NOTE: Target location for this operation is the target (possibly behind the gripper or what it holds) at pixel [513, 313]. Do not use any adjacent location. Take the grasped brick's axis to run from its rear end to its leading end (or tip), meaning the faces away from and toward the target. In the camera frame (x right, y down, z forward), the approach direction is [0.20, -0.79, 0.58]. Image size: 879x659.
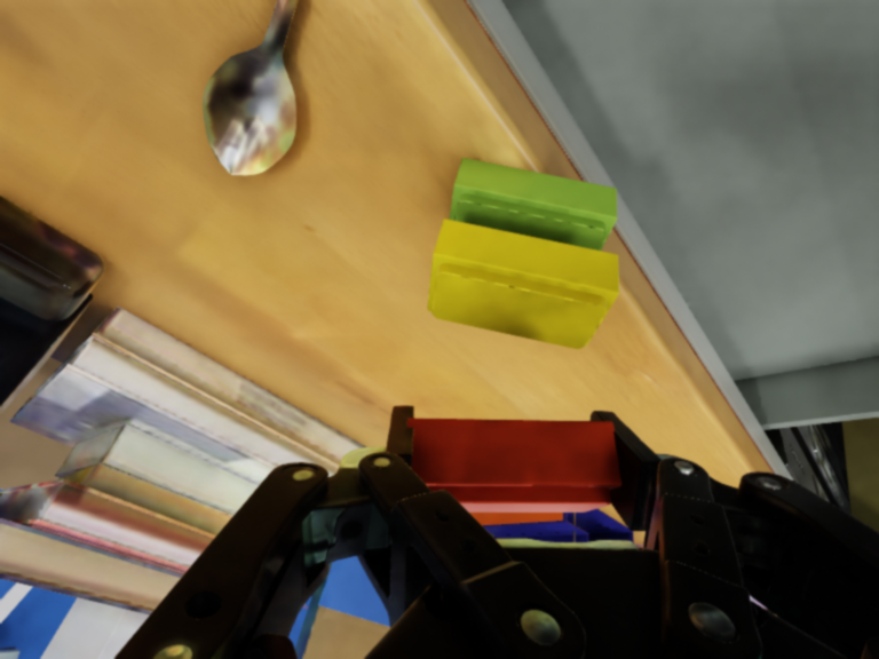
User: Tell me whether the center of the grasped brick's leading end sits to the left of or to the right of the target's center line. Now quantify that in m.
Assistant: 0.0018 m right

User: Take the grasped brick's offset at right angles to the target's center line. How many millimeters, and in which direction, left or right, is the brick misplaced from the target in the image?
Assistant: 1.8 mm, right

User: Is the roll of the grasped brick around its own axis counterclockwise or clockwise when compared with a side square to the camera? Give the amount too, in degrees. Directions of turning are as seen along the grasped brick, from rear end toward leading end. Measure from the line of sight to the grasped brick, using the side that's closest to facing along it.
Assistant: 12.0 degrees clockwise

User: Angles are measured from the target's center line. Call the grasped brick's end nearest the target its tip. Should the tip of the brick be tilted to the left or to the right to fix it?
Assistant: The tip should be tilted to the right.

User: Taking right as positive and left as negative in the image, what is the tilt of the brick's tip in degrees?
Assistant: -11.3°

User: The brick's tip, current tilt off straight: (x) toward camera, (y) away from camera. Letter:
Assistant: x

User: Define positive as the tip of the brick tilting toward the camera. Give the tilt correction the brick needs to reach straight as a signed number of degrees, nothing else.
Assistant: -10.7

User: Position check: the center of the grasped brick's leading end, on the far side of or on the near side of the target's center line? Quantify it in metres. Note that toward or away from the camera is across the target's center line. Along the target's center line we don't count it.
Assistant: 0.0156 m to the far side

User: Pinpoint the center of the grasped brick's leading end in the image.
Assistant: (502, 432)

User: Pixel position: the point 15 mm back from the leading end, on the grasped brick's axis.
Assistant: (505, 478)

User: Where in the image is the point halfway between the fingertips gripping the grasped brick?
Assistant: (496, 427)

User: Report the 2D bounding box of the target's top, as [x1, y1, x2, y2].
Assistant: [430, 270, 609, 351]

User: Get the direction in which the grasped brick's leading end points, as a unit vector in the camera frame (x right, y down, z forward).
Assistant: [0.00, -0.89, 0.45]

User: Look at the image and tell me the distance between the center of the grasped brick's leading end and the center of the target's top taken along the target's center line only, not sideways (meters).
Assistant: 0.0389

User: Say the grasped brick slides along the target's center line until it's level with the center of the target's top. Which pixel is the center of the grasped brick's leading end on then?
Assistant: (515, 339)

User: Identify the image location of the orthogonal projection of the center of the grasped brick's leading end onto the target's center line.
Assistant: (499, 409)

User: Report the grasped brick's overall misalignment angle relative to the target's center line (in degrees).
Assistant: 15.5
